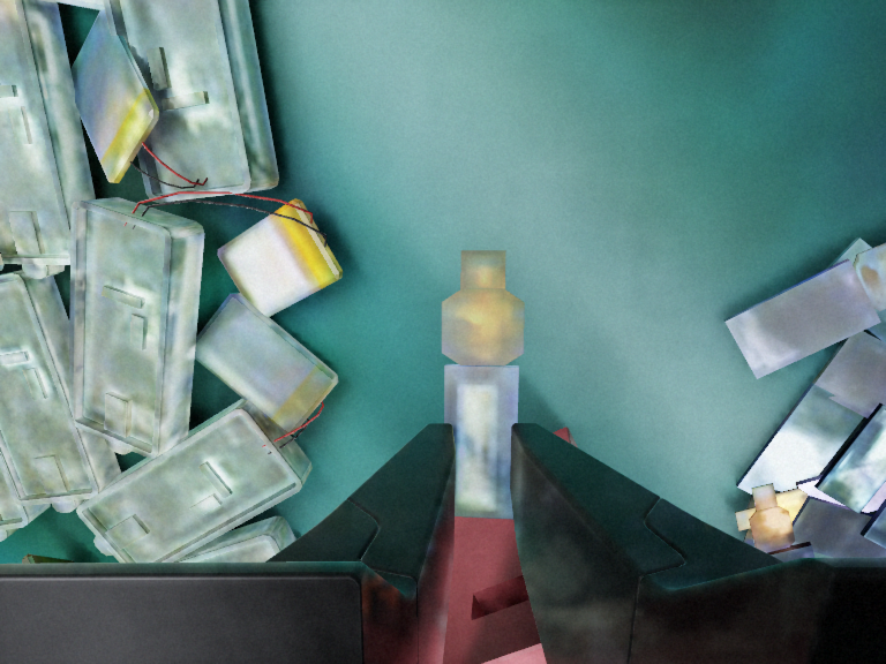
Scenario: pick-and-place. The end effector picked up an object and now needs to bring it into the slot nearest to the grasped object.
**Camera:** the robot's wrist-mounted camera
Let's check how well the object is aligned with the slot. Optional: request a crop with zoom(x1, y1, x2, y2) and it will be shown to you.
zoom(170, 114, 720, 664)
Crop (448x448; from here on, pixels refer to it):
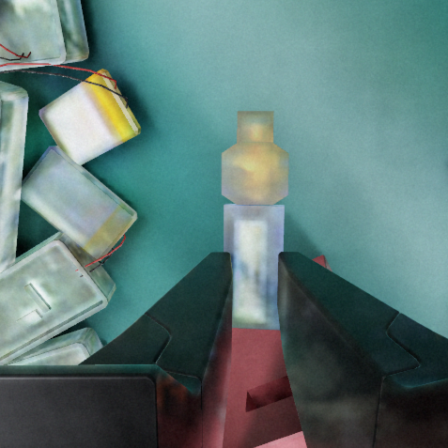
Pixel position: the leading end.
(252, 327)
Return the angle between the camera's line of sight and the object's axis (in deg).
66.2
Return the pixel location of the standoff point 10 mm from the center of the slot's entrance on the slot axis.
(262, 348)
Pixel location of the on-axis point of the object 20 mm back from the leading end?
(253, 232)
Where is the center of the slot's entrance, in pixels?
(283, 387)
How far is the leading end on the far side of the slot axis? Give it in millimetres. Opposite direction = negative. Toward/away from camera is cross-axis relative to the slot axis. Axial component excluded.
0
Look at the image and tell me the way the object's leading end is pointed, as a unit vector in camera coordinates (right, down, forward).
[0.00, 0.99, 0.14]
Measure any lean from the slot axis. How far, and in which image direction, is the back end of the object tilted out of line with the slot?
27.2° to the right
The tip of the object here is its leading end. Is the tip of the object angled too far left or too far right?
Too far left
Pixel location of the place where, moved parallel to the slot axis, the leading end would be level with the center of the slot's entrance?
(284, 387)
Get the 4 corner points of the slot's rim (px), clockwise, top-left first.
(247, 390), (321, 362), (323, 384), (245, 412)
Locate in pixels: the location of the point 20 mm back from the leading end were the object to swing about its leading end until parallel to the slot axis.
(207, 244)
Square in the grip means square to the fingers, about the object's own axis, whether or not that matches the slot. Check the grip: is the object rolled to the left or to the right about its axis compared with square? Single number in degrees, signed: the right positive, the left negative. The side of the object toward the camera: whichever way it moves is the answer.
-7.2
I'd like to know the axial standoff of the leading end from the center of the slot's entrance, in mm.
15
